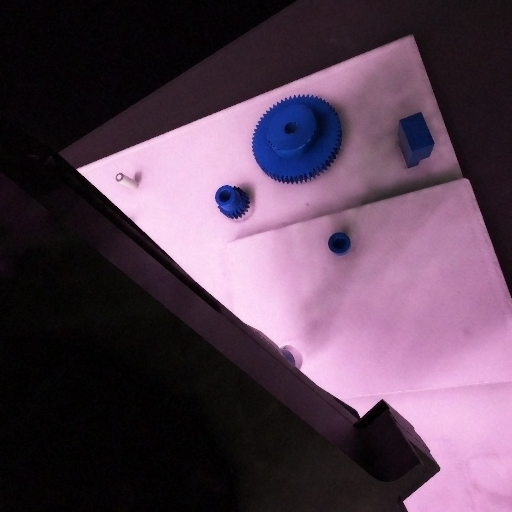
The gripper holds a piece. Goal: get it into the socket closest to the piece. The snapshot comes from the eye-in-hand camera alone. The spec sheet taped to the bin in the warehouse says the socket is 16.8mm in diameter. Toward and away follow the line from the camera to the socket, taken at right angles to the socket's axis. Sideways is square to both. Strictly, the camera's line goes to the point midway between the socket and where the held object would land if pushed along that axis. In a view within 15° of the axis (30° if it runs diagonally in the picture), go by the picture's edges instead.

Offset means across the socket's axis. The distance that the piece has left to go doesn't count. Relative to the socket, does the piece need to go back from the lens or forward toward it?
Back from the lens, 3 mm.
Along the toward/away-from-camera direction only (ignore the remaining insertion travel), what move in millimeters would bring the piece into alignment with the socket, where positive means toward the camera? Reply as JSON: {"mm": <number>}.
{"mm": -3}
